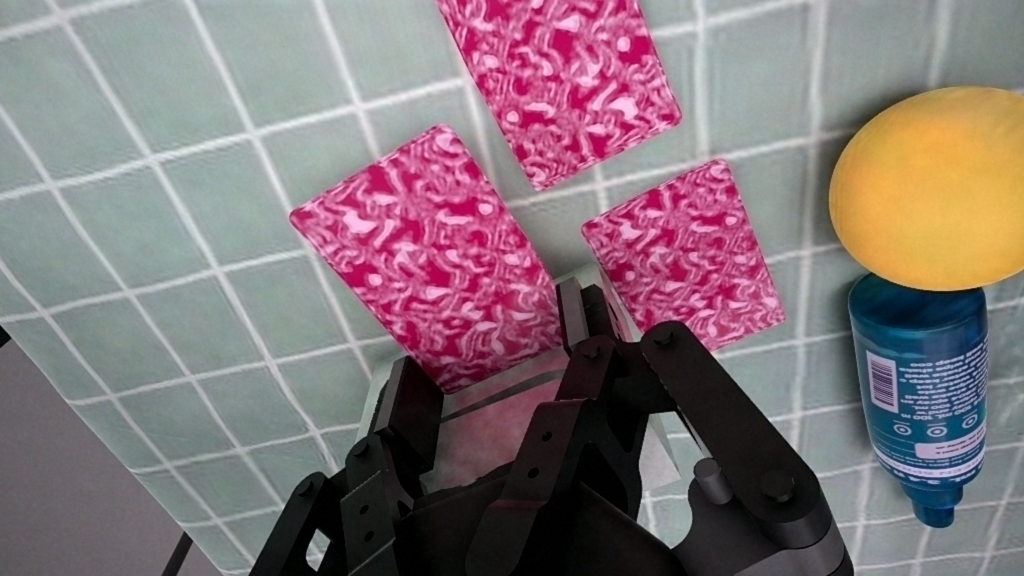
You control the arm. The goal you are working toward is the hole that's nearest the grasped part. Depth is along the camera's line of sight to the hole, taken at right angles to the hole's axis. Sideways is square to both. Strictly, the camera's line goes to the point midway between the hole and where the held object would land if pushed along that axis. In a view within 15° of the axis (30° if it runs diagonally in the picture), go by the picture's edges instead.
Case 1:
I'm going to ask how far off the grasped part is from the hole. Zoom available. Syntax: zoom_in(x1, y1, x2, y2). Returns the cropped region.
zoom_in(260, 40, 650, 430)
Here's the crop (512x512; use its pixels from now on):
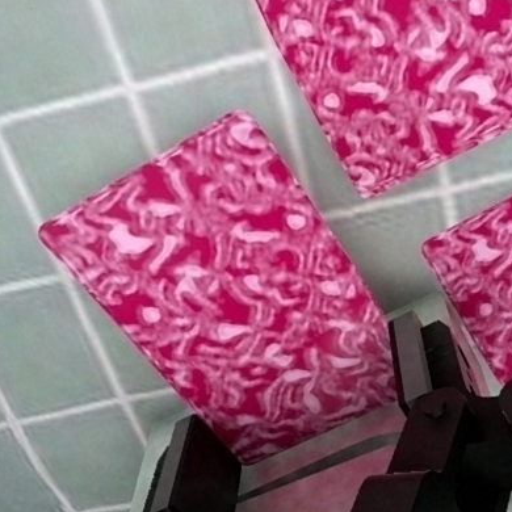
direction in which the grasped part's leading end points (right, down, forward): [0.48, 0.70, 0.53]
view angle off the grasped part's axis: 51°
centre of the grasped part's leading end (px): (334, 429)
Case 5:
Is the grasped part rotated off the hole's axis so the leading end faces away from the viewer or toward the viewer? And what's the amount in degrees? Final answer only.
2° away
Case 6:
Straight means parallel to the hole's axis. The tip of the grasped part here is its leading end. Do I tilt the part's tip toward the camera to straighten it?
Yes.
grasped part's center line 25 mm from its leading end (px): (287, 367)
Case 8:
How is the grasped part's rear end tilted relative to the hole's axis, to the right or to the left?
left
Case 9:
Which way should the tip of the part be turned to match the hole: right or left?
Left
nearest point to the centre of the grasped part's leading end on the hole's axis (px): (297, 472)
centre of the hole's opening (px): (298, 473)
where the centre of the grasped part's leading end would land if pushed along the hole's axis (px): (335, 429)
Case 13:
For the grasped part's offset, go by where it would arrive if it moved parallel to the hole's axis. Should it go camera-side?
Yes.
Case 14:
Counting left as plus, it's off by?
-15 mm
